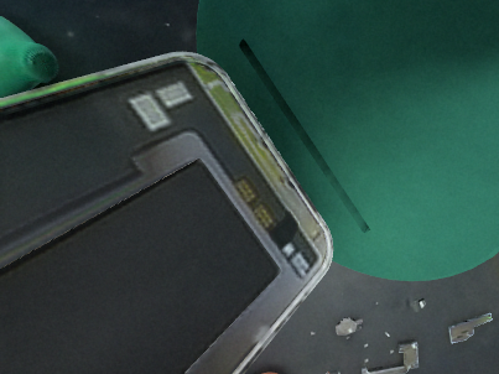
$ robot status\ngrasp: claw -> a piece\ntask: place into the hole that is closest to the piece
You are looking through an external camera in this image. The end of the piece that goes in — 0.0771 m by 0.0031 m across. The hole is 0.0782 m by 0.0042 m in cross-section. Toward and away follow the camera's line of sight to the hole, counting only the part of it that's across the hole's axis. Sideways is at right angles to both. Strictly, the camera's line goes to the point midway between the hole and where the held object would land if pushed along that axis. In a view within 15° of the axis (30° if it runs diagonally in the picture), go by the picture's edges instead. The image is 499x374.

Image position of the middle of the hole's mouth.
[306, 140]
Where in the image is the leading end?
[281, 154]
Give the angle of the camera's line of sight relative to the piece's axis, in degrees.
62
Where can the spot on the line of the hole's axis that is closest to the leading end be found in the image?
[283, 155]
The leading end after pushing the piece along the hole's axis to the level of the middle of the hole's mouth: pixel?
[304, 139]
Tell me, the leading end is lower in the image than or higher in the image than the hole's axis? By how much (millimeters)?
0.6 mm higher
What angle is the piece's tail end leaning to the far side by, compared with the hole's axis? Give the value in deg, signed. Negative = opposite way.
+7
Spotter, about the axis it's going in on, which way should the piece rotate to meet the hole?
Counterclockwise
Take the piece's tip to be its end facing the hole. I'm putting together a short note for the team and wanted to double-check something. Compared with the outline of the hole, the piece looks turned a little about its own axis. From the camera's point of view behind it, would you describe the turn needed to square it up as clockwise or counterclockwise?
Counterclockwise
